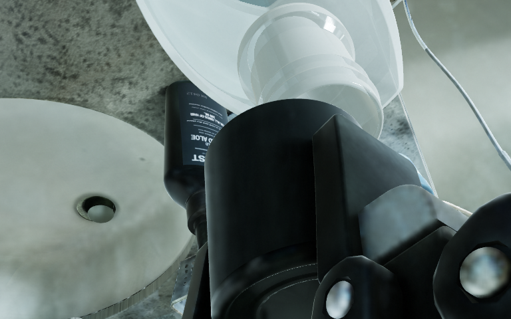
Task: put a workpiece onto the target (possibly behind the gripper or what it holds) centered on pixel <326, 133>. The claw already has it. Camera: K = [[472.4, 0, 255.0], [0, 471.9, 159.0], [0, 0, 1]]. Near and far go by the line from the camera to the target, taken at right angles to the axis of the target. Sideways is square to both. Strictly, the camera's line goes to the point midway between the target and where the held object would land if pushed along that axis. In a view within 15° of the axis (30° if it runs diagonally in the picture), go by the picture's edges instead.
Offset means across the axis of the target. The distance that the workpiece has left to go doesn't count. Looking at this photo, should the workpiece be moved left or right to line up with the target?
It should be moved right.

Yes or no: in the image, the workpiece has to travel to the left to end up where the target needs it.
No

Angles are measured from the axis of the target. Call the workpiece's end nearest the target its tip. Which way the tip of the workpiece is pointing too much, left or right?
It points too much to the right.

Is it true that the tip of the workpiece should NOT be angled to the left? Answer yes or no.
no

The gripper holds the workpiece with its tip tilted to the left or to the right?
The tip is tilted to the right.

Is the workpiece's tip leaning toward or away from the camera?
It's leaning toward the camera.

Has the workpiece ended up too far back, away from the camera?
No

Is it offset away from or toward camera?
Toward

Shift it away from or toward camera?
Away
